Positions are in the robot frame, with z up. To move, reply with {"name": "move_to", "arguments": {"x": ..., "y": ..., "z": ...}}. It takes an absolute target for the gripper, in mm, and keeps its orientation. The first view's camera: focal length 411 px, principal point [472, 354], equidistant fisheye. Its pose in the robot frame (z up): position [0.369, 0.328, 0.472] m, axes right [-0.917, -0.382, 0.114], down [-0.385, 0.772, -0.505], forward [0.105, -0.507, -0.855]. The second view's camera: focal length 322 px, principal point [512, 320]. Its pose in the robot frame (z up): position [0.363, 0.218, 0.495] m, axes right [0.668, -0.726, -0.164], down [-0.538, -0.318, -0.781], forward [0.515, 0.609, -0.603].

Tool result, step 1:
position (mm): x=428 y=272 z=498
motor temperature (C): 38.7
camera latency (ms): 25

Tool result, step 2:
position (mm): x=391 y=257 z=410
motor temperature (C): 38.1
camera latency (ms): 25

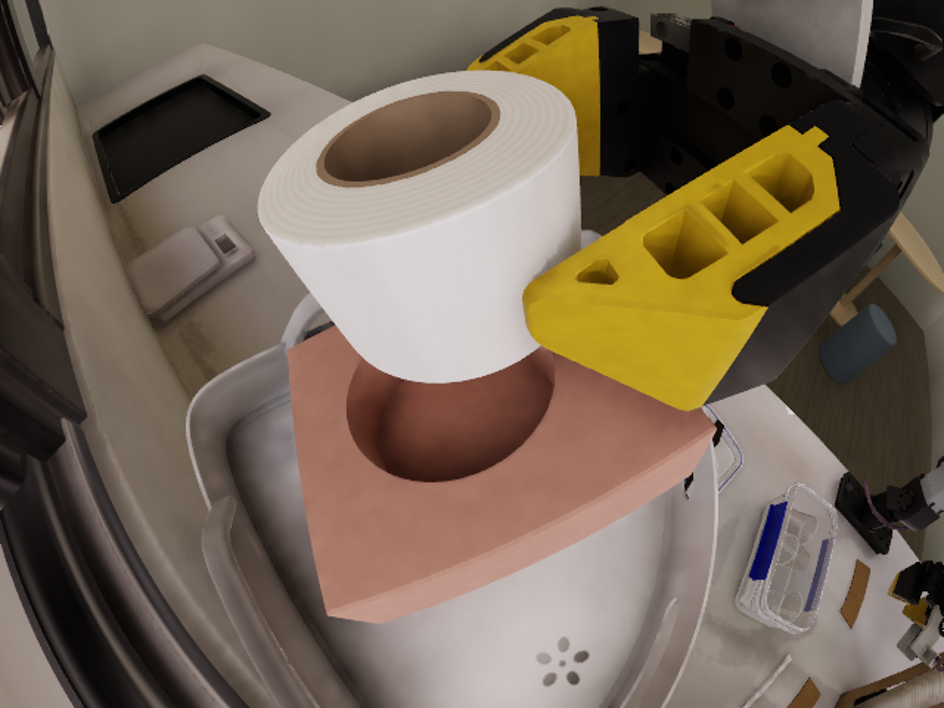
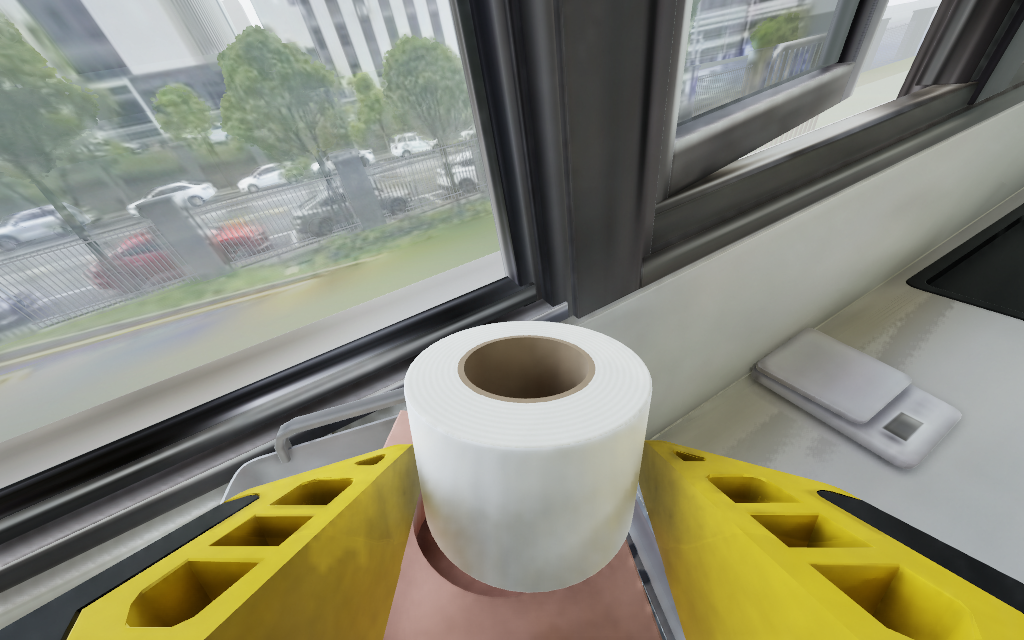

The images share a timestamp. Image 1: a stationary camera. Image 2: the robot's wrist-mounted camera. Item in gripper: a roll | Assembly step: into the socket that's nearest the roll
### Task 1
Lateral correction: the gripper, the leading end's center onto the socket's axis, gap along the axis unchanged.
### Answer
{"name": "move_to", "arguments": {"x": 396, "y": 272, "z": 408}}
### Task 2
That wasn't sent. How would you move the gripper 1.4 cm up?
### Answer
{"name": "move_to", "arguments": {"x": 391, "y": 257, "z": 424}}
